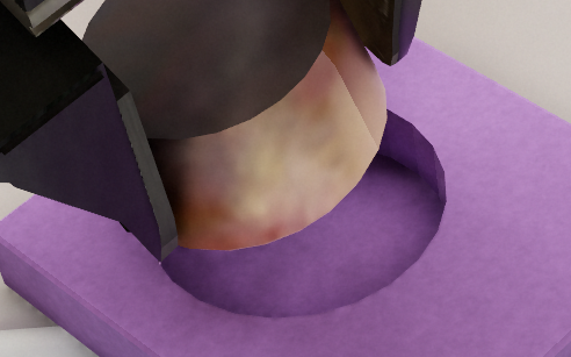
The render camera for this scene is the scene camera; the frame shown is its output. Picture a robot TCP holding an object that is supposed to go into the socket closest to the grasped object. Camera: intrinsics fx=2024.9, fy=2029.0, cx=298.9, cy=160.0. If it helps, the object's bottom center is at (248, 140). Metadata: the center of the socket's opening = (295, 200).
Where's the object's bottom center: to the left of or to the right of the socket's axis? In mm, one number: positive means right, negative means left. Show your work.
Bottom at (248, 140), socket at (295, 200)
Gap along the axis ≈ 9.9 mm
Pushed straight in, it lands at (256, 176)
Its miss has a component of 33.0 px left
Scale that way ≈ 5.17 px/mm
Offset = 33.0 / 5.17 = 6.4 mm
=> -6.4
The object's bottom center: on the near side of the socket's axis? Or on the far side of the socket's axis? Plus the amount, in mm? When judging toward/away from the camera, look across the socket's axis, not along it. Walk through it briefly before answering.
Bottom at (248, 140), socket at (295, 200)
Gap along the axis ≈ 9.9 mm
Pushed straight in, it lands at (256, 176)
Its miss has a component of 31.5 px to the far side
Scale that way ≈ 3.72 px/mm
Offset = 31.5 / 3.72 = 8.5 mm
=> Far side, 8.5 mm
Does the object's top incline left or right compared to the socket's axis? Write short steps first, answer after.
Bottom at (248, 140)
30 mm back along its center line: (202, 36)
If it were straight, that would be at (223, 24)
The difference has a component of 22.8 px left
At about 5.54 px/mm, that's 22.8 / 5.54 = 4.1 mm
Its top leans asin(4.1 / 30) = 8° that way, so its bottom points right
=> Left
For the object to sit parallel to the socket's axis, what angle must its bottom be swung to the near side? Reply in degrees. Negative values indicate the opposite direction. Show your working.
Bottom at (248, 140)
30 mm back along its center line: (202, 36)
If it were straight, that would be at (223, 24)
The difference has a component of 5.7 px to the near side
At about 3.66 px/mm, that's 5.7 / 3.66 = 1.6 mm
Its top leans asin(1.6 / 30) = 3° that way, so its bottom points to the far side
=> 3
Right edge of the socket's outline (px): (443, 168)
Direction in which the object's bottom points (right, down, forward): [0.26, 0.62, 0.74]
